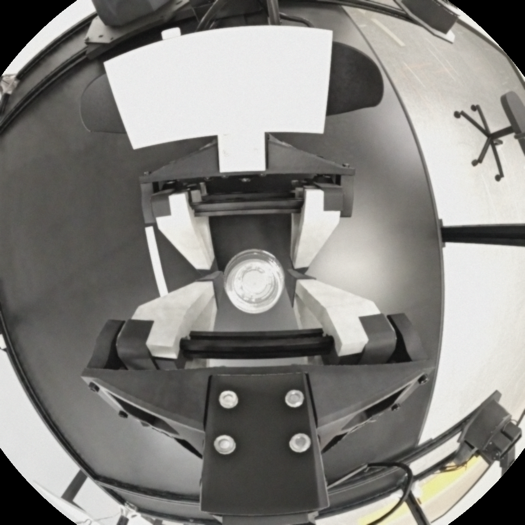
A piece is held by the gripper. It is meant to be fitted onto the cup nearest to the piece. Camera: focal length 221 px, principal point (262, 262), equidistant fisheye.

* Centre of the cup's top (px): (254, 287)
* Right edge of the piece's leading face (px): (285, 280)
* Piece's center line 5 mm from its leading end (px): (254, 282)
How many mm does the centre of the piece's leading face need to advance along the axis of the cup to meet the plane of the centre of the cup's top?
Hard to tell from nearly end-on: about 0 to 12 mm. A look from the side would help.
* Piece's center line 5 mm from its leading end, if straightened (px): (254, 281)
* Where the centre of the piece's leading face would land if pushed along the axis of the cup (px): (254, 279)
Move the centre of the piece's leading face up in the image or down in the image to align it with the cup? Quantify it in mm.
Down, 5.9 mm
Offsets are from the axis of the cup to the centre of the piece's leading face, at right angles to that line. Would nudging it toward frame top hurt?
Yes
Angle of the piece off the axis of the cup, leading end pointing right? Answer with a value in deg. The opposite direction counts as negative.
-1
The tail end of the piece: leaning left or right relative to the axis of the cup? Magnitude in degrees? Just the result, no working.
Right, 1°
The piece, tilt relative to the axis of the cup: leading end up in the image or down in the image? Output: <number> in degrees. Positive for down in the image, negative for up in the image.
-4
